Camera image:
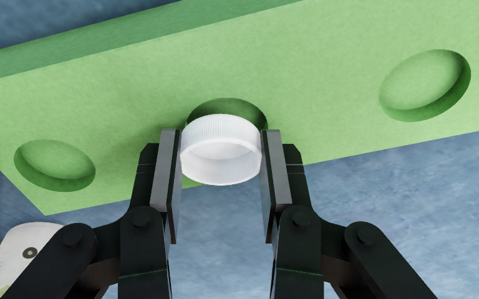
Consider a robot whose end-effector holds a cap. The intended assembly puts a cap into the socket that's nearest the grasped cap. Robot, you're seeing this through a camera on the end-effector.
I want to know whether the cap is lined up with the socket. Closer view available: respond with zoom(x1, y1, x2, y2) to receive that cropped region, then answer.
zoom(160, 30, 340, 210)
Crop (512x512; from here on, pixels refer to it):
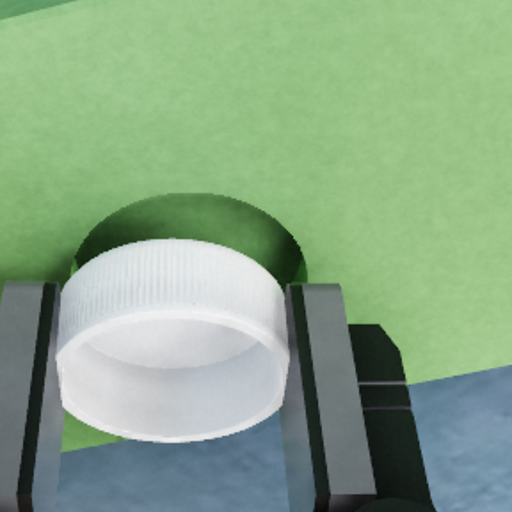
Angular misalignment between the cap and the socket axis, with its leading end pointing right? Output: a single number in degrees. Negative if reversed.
0
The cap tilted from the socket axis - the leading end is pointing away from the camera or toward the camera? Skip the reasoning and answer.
Toward
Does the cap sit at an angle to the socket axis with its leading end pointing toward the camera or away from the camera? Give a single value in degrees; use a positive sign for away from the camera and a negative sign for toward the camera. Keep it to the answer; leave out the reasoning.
-11
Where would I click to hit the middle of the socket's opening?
(189, 286)
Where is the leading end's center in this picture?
(172, 302)
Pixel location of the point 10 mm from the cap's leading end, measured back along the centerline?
(172, 362)
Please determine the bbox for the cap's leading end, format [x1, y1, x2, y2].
[60, 231, 283, 363]
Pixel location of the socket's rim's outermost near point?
(189, 192)
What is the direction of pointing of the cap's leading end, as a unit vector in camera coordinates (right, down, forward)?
[-0.03, -0.83, 0.56]
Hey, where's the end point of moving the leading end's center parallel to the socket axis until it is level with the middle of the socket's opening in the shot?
(172, 287)
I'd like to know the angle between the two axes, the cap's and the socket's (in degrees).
11 degrees
